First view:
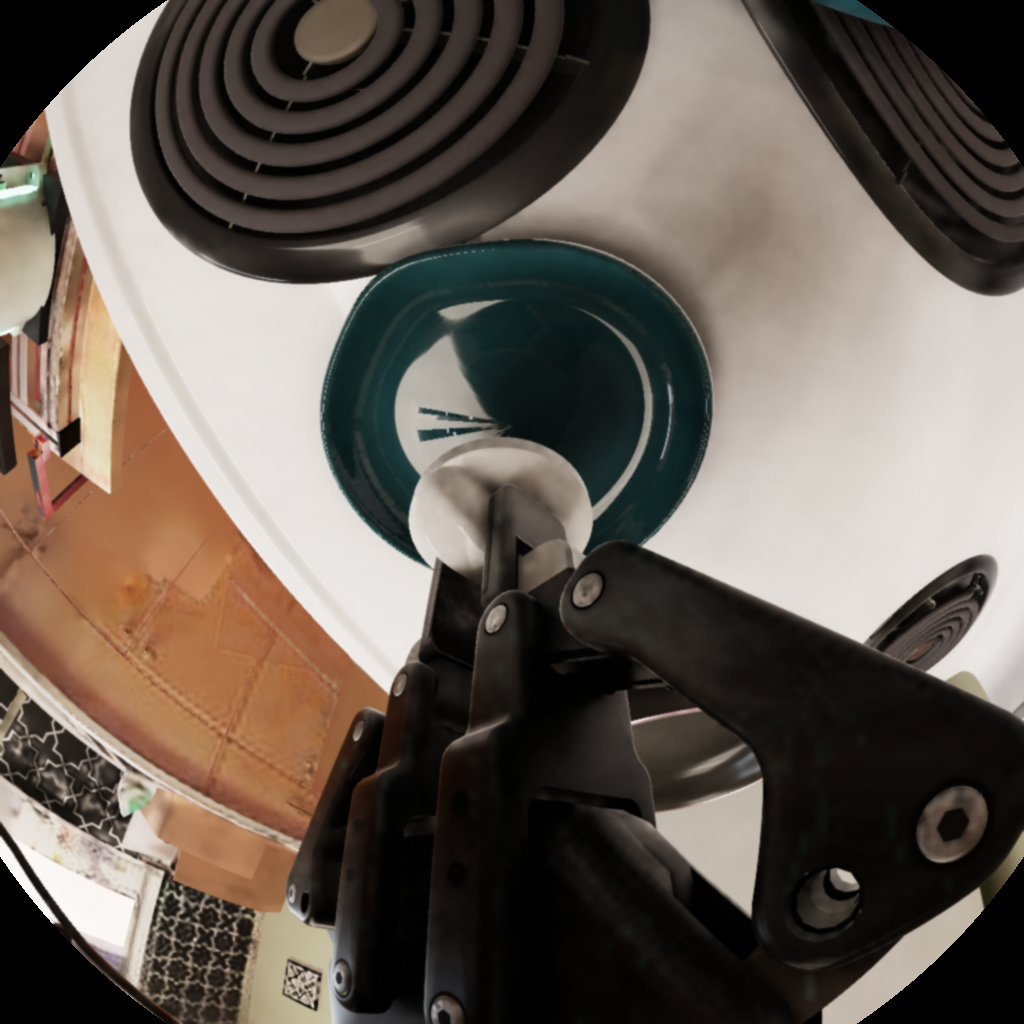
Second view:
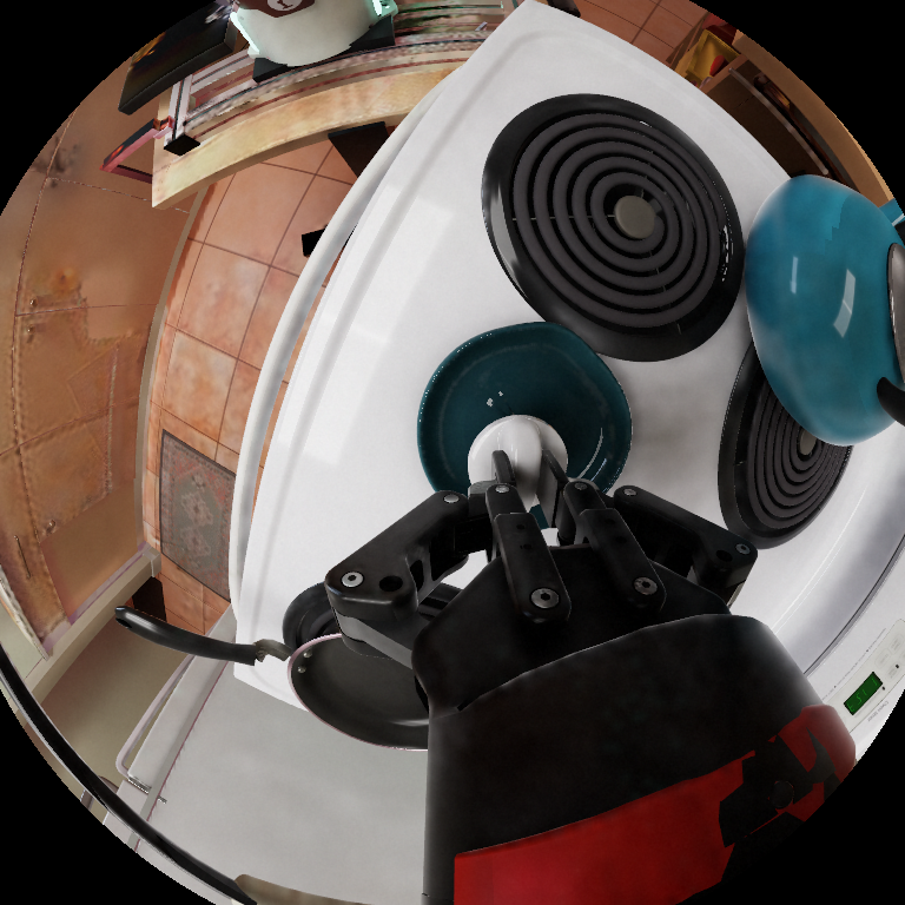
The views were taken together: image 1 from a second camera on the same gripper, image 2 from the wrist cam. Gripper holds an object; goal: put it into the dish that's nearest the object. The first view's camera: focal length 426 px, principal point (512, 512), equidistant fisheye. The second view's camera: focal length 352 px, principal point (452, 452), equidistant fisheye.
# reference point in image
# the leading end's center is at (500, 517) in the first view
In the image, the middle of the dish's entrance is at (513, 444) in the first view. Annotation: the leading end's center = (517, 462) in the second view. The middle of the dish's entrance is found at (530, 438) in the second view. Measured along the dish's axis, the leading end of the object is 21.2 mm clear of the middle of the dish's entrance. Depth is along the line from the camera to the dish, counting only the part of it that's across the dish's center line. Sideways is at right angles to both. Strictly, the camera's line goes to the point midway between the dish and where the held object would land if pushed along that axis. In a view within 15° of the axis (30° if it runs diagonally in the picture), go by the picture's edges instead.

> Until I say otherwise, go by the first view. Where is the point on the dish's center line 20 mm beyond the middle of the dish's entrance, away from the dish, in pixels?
(510, 478)
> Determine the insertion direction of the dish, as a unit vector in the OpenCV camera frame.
[0.04, -0.59, 0.81]
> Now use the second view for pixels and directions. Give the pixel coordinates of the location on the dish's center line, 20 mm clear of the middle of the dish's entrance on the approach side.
(538, 450)
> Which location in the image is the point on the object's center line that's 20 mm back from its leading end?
(524, 480)
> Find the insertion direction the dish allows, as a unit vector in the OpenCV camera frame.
[0.02, -0.34, 0.94]
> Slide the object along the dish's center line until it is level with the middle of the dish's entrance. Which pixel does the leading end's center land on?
(511, 448)
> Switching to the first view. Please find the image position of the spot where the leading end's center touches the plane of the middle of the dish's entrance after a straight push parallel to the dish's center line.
(504, 477)
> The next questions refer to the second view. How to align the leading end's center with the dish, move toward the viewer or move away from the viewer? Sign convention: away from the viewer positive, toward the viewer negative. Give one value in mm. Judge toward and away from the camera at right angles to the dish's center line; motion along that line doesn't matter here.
-0.2
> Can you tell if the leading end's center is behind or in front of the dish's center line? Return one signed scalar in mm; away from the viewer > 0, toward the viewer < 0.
0.2
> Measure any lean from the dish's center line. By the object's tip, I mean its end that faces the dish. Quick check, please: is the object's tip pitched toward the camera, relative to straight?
Yes
